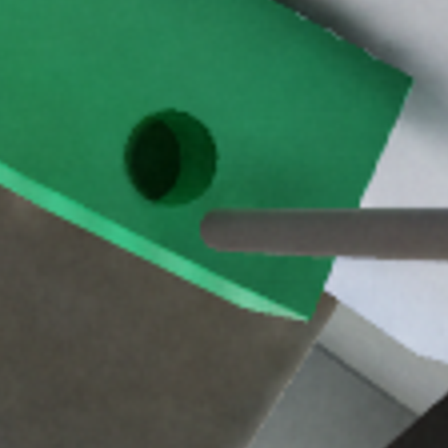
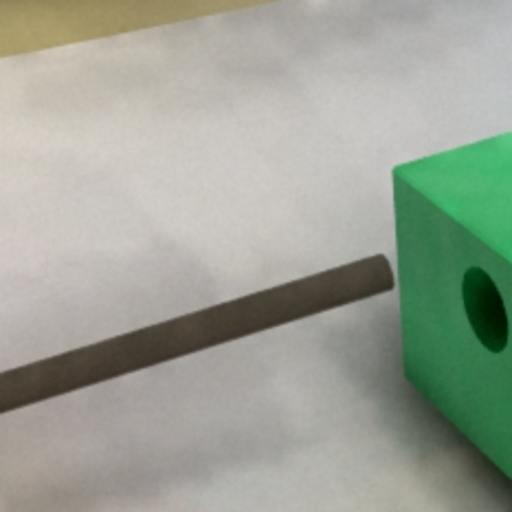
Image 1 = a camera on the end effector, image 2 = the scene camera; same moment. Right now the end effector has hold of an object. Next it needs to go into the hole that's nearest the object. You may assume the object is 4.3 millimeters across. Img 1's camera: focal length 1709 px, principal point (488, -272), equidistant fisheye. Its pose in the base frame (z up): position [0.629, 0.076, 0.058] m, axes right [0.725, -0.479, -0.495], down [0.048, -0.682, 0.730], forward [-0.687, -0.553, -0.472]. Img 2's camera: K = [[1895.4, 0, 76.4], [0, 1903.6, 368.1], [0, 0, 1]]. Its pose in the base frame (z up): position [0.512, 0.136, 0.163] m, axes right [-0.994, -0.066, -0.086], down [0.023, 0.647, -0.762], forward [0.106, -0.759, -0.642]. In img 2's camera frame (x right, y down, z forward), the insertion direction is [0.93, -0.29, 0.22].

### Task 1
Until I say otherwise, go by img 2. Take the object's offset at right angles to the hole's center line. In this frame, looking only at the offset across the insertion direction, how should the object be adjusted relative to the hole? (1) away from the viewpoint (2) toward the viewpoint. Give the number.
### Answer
2
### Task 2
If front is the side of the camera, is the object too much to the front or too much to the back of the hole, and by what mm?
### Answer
Too much to the back, 1 mm.
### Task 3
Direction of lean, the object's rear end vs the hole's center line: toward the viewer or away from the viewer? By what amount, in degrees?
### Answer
away, 5.7 degrees
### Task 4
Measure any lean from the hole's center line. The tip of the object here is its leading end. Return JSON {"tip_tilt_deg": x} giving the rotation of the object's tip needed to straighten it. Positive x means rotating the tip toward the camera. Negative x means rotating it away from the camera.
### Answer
{"tip_tilt_deg": -5.7}
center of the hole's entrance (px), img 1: (171, 158)
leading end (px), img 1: (220, 229)
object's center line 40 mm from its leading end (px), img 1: (428, 234)
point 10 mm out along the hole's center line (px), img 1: (200, 157)
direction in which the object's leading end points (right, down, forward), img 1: [-0.55, 0.24, 0.80]
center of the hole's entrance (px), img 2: (484, 309)
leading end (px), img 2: (386, 271)
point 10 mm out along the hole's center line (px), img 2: (405, 335)
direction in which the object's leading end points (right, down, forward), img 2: [0.95, -0.30, 0.12]
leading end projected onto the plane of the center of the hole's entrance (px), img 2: (460, 248)
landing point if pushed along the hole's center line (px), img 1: (191, 226)
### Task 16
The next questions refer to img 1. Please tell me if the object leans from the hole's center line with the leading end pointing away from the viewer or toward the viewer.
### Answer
toward
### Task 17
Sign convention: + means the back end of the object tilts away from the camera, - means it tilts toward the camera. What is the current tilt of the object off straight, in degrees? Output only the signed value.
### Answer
+5.7
